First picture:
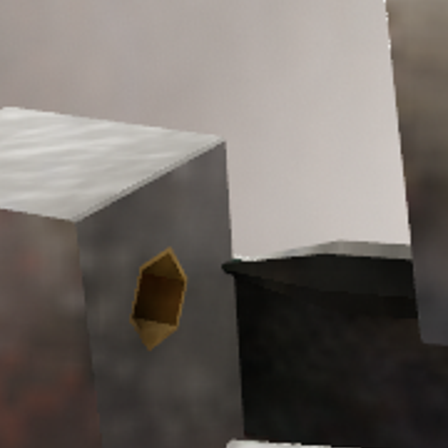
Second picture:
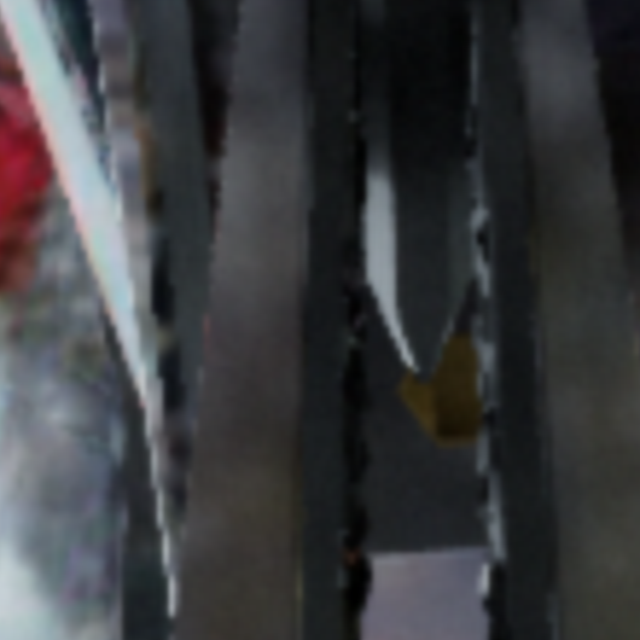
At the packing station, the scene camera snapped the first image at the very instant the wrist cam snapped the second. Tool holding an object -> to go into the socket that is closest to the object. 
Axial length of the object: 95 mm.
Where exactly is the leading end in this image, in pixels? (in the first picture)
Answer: (223,266)
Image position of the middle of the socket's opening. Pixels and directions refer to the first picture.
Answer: (159,298)
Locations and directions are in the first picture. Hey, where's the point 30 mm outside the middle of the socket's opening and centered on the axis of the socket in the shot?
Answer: (408,347)
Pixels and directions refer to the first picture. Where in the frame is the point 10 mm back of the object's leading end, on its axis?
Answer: (303,273)
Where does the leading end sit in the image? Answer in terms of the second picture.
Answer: (423,378)
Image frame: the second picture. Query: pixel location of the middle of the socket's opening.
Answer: (469,386)
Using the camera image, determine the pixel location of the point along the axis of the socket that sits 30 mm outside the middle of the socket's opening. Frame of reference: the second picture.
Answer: (469,128)
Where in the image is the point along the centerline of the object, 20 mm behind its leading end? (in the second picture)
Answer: (419,227)
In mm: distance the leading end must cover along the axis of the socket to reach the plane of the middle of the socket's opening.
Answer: 6.1 mm
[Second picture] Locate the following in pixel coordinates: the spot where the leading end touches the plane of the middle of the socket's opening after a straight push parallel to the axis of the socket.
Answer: (424,427)
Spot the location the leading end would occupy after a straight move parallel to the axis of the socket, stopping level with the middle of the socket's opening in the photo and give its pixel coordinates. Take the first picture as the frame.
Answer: (176,258)
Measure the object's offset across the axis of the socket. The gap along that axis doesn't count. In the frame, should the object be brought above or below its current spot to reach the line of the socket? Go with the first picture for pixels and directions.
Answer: Below
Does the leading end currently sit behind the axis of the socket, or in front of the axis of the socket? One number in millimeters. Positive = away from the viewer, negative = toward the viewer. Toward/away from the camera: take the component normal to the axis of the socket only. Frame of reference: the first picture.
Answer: 1.7
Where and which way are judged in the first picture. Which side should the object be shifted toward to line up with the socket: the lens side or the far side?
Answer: the lens side
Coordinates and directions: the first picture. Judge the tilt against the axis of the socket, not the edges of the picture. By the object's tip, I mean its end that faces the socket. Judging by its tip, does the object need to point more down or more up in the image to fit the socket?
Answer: up
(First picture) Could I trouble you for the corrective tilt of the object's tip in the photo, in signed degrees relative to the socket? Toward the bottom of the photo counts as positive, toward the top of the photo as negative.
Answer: -5°
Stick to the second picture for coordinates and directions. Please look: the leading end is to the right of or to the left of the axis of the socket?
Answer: Left
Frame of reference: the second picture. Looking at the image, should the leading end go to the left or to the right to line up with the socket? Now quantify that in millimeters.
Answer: Right, 3.6 mm
